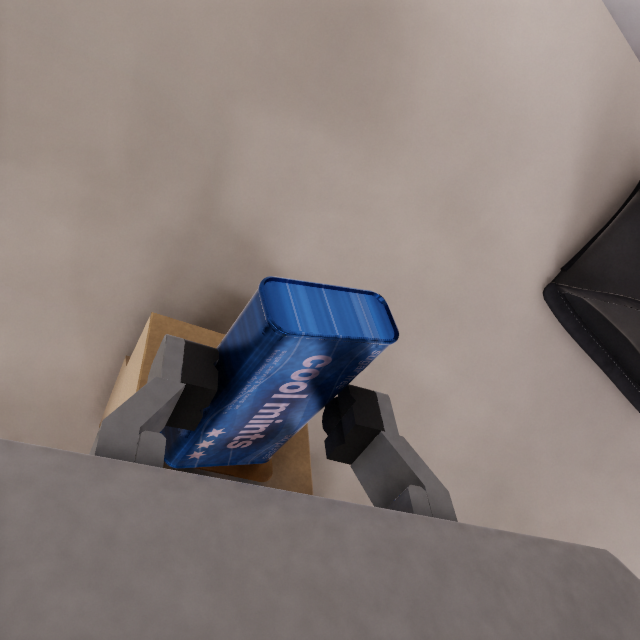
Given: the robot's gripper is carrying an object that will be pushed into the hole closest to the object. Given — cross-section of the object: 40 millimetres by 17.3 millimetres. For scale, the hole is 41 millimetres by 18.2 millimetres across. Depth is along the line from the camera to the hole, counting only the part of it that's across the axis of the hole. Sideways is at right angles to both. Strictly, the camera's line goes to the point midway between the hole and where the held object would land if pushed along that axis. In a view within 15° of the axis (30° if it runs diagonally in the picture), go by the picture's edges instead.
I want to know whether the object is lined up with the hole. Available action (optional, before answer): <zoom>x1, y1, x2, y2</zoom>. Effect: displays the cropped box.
<zoom>20, 270, 390, 640</zoom>
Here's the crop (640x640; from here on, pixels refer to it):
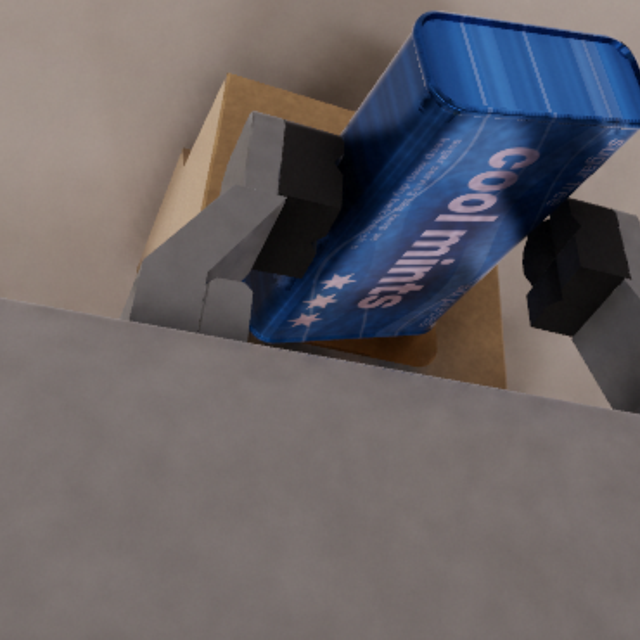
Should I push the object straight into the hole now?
Not yet. Tilt the object's rear end 3° left and 6° away from the camera, pivoting on its leading end. Roll it 16° clockwise, as seen from its rear end. Shift the object 1.7 mm right. Then guide it straight in.
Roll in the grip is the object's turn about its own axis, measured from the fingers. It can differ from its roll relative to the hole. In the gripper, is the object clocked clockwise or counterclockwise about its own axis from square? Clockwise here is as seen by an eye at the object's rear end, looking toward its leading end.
counterclockwise
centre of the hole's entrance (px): (343, 310)
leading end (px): (341, 299)
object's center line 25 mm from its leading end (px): (393, 239)
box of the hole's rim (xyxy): [236, 249, 437, 371]
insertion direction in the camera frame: [-0.48, 0.66, 0.58]
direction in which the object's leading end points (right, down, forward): [-0.50, 0.57, 0.65]
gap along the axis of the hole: 2.3 mm
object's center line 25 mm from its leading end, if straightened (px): (393, 226)
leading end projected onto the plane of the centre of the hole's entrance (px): (337, 305)
